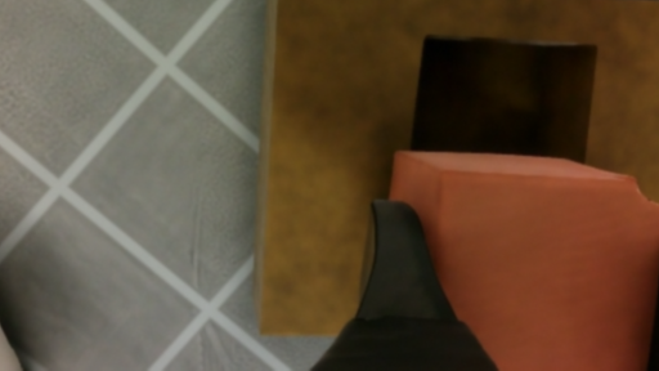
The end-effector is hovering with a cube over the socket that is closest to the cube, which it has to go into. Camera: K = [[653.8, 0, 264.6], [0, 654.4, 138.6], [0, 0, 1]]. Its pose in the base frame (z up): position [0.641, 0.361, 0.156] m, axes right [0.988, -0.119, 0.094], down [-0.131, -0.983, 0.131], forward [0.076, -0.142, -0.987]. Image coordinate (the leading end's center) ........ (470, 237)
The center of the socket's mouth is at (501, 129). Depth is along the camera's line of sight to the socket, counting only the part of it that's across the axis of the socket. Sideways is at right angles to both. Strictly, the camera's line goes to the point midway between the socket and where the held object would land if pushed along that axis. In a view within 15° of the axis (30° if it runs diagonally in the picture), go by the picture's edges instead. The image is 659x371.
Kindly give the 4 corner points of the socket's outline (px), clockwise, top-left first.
(419, 33), (598, 43), (578, 219), (405, 214)
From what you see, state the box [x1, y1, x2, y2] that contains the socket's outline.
[405, 33, 598, 219]
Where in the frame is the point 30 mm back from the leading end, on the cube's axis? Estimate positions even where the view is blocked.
(528, 280)
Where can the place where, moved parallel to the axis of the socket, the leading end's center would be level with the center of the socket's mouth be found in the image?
(462, 231)
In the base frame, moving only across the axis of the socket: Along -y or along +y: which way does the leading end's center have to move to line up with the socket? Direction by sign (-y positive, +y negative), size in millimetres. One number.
-20.8
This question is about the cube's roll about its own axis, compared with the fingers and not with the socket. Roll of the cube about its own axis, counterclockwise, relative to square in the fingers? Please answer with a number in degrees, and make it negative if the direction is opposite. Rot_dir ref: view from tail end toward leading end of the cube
0
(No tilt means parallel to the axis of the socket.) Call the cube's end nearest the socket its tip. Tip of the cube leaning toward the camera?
No
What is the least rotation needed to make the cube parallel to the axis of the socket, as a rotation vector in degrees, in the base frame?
[3, 5, 0]
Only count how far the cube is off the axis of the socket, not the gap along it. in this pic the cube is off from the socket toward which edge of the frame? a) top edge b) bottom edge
b
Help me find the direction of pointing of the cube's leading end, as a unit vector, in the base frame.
[0.09, -0.06, -0.99]
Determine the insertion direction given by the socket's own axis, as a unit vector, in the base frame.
[0.00, 0.00, -1.00]
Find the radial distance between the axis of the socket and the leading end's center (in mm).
23.1 mm
